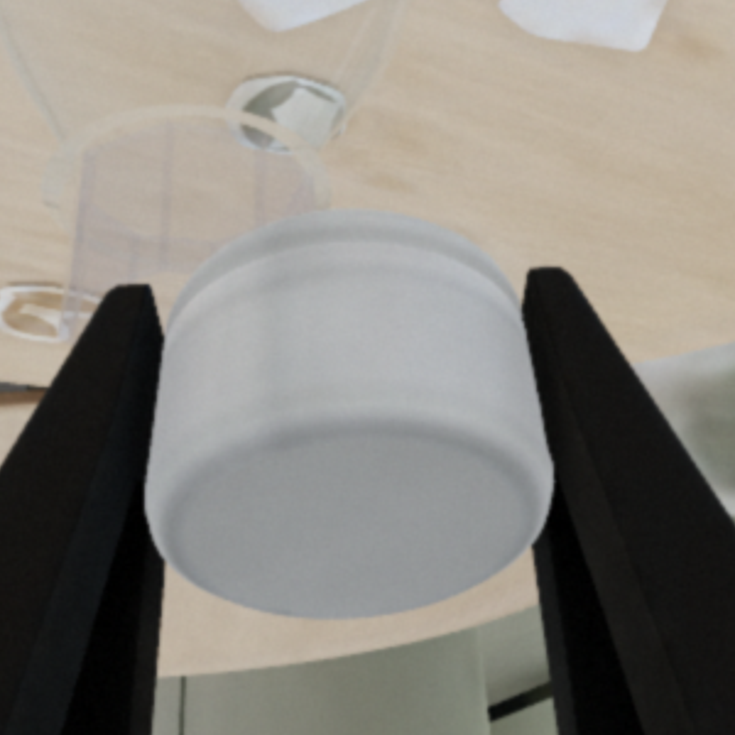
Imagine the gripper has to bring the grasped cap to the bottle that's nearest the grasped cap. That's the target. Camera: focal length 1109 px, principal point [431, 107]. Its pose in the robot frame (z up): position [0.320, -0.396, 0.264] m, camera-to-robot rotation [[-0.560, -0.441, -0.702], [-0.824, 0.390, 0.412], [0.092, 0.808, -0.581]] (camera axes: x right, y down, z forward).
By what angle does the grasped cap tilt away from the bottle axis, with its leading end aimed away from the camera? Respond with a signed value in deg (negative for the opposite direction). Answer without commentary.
+14
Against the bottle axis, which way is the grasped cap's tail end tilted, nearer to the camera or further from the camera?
nearer
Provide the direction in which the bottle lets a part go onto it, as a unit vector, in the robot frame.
[0.00, 0.00, -1.00]
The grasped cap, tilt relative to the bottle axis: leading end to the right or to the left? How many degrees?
2° right
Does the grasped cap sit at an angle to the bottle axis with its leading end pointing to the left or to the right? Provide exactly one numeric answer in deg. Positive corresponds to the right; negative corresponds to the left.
+2
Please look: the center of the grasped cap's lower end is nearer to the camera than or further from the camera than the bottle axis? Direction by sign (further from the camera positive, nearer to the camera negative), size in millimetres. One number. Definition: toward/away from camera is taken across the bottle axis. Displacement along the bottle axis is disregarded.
-14.5
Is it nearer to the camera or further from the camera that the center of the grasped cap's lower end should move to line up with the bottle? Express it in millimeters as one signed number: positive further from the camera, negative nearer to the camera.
+14.5
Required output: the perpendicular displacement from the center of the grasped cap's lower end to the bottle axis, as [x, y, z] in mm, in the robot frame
[-0.8, 21.1, 0.0]
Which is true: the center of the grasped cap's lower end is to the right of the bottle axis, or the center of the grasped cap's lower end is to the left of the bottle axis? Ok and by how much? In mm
15.4 mm right
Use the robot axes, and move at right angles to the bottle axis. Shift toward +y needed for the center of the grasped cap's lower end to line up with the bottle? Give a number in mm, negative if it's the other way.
+21.1
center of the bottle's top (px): [188, 325]
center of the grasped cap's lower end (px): [346, 316]
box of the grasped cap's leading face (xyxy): [175, 198, 512, 414]
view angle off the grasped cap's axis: 51°
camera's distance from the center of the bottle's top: 12.1 cm
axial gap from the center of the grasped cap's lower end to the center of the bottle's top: 6.4 mm
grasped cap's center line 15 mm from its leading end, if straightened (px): [354, 478]
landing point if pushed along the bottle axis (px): [343, 255]
